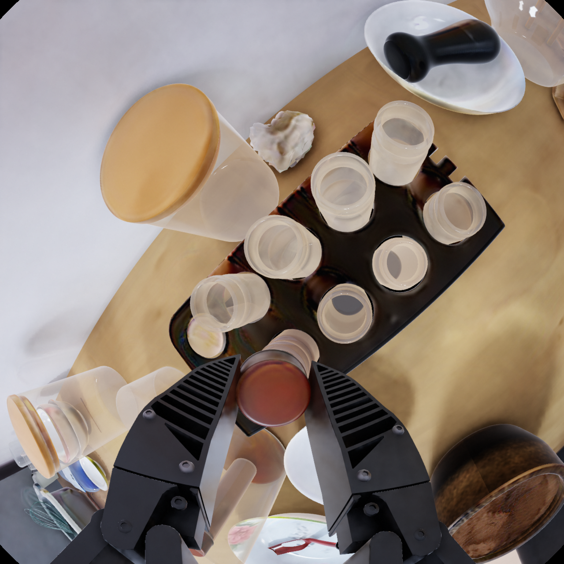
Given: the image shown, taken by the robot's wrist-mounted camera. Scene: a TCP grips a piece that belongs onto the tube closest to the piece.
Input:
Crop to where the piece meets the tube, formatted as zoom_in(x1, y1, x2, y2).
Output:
zoom_in(210, 300, 340, 430)
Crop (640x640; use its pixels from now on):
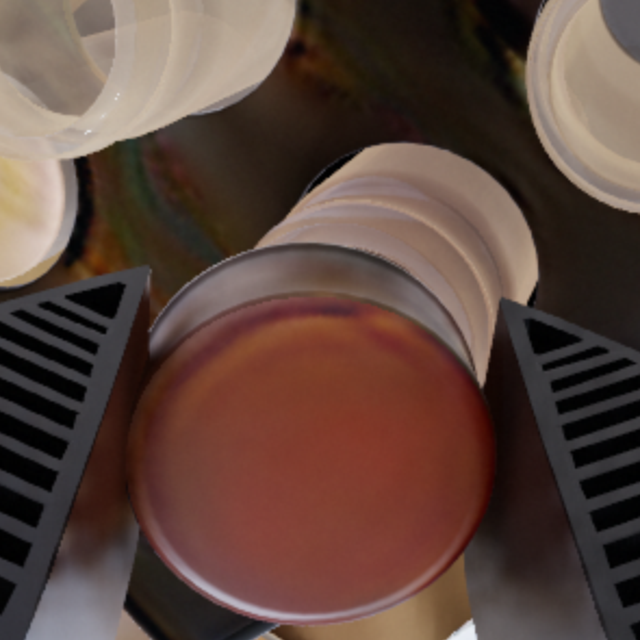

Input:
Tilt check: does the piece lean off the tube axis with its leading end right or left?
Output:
left

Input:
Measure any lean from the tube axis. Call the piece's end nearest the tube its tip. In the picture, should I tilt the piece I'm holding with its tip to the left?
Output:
No

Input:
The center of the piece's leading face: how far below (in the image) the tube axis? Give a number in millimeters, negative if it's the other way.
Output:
0

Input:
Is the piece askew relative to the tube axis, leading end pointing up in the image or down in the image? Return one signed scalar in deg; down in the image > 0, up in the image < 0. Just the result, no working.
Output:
3

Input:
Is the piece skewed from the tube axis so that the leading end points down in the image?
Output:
yes

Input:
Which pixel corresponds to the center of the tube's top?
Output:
(343, 351)

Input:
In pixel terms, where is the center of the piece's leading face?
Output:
(305, 405)

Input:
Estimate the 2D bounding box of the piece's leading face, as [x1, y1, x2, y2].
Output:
[132, 240, 477, 555]

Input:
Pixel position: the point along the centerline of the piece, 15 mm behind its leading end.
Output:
(311, 472)

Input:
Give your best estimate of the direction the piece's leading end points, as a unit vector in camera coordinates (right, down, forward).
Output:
[-0.07, 0.01, 1.00]

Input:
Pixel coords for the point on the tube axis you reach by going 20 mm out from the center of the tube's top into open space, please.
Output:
(277, 432)

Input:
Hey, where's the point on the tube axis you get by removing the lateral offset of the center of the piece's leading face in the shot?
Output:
(303, 401)

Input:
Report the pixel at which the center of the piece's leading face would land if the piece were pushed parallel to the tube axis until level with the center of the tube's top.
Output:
(345, 355)
